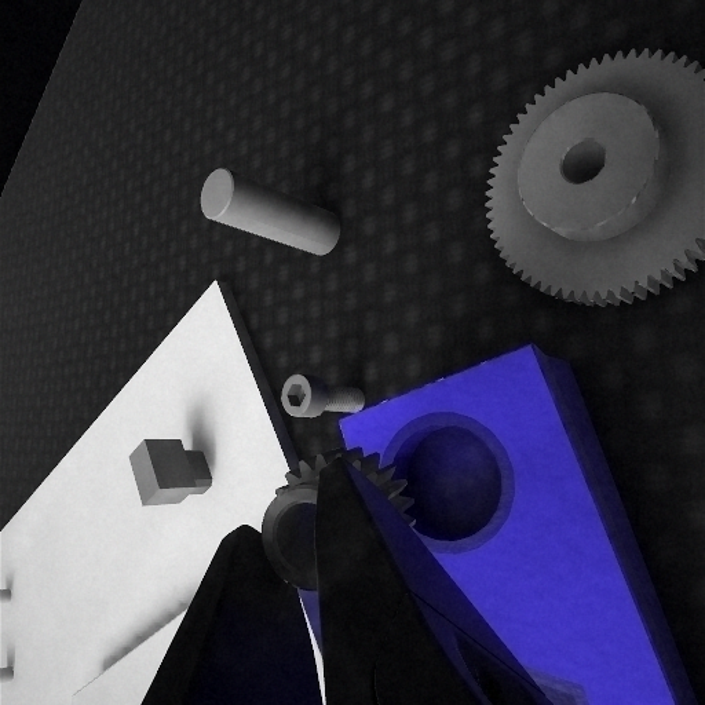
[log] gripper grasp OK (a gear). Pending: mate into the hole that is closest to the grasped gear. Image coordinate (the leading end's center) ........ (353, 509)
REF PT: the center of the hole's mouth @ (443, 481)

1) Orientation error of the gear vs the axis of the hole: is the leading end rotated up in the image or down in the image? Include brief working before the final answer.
Leading end at (353, 509)
20 mm back along its center line: (308, 537)
If it were straight, that would be at (300, 522)
The difference has a component of 16.5 px down in the image
At about 6.94 px/mm, that's 16.5 / 6.94 = 2.4 mm
Its tail end leans asin(2.4 / 20) = 7° that way, so its leading end points up in the image
So: up

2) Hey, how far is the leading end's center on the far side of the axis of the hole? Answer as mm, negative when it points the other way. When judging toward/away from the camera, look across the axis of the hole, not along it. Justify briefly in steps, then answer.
Leading end at (353, 509), hole at (443, 481)
Gap along the axis ≈ 32.0 mm
Pushed straight in, it lands at (411, 496)
Its miss has a component of 34.9 px farther from the camera
Scale that way ≈ 4.31 px/mm
Offset = 34.9 / 4.31 = 8.1 mm
So: 8.1

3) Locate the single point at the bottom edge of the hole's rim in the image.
(458, 540)

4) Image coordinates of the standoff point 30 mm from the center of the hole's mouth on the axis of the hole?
(397, 491)
